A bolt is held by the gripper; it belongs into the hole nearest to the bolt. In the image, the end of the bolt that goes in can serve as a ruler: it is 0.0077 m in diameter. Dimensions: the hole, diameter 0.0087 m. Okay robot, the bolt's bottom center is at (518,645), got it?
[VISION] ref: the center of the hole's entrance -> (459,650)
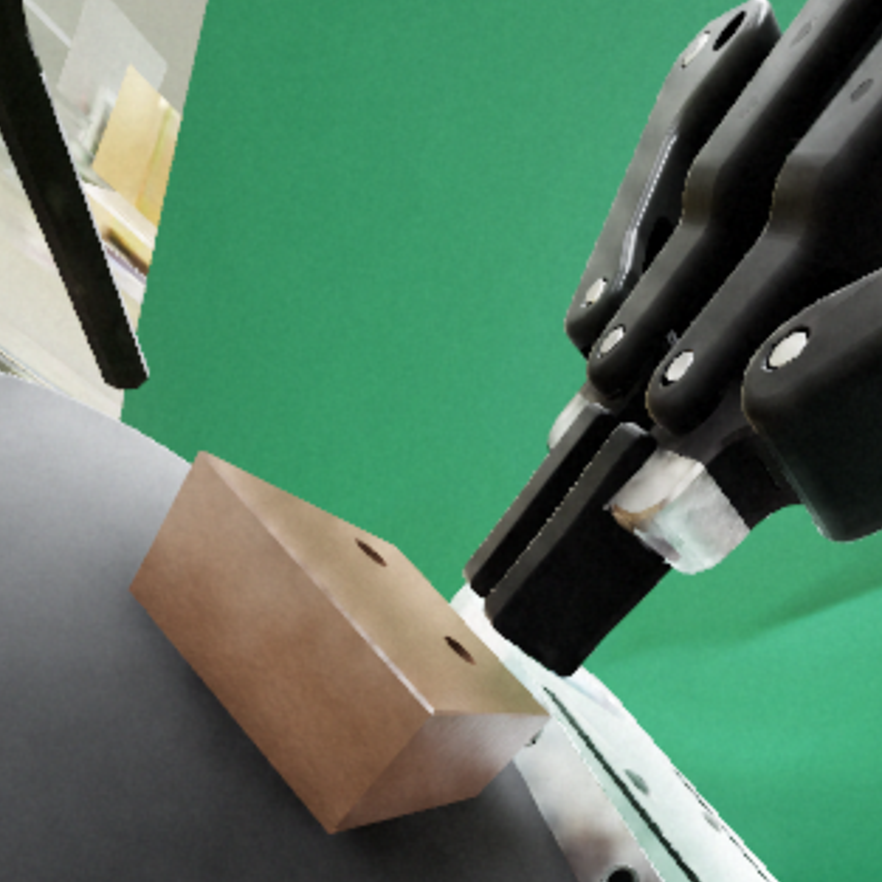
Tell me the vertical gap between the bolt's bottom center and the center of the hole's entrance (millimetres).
9.3
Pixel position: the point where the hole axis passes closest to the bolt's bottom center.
(488,615)
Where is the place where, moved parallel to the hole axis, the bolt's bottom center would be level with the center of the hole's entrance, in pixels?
(489,679)
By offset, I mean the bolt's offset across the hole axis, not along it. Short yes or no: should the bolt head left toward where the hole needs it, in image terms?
Yes
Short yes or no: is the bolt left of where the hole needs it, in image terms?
No
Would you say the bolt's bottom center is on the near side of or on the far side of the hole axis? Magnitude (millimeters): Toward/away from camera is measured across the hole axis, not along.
Hard to tell from this view: somewhere between 9.0 mm to the near side and 3.0 mm to the far side. I'd look again from closer, or from another side.
